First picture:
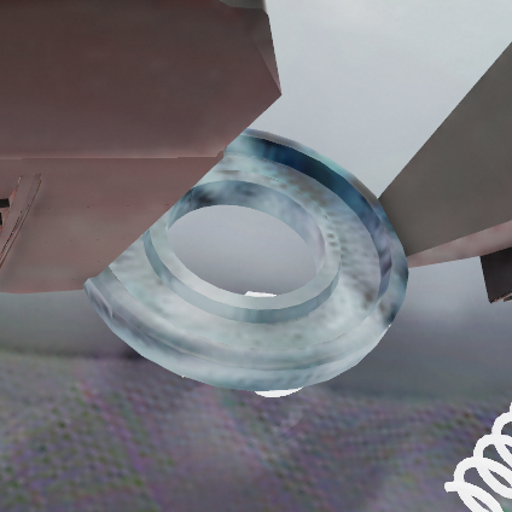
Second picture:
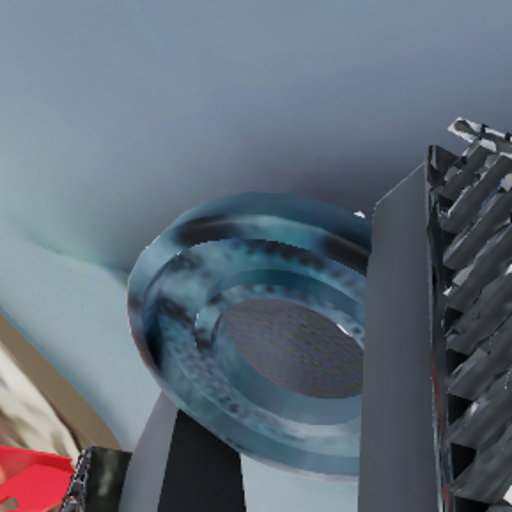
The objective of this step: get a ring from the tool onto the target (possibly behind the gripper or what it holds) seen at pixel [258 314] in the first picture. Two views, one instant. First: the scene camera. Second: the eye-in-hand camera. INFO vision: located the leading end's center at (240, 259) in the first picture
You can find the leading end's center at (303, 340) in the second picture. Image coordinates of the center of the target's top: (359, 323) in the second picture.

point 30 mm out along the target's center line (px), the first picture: (262, 157)
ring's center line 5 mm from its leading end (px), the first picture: (247, 235)
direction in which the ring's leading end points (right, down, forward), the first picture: [-0.23, 0.61, 0.76]
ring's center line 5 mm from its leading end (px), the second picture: (290, 366)
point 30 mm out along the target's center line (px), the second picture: (252, 502)
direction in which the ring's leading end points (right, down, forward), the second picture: [0.34, -0.66, 0.67]
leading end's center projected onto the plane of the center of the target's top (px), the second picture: (327, 303)
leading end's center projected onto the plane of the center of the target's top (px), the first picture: (240, 291)

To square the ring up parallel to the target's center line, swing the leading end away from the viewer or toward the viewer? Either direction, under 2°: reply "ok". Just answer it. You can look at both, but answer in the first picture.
ok

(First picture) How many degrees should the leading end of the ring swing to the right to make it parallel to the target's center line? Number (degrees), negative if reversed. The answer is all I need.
11

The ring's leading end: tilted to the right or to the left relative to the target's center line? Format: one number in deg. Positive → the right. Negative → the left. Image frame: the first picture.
-11

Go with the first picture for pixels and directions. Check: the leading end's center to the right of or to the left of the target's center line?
left

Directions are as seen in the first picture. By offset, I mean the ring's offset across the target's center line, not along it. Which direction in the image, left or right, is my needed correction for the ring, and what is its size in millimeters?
Right, 3 mm

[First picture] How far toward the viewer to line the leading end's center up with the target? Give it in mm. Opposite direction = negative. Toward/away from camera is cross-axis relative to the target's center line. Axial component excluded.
4

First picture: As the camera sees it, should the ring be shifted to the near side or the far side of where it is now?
the near side
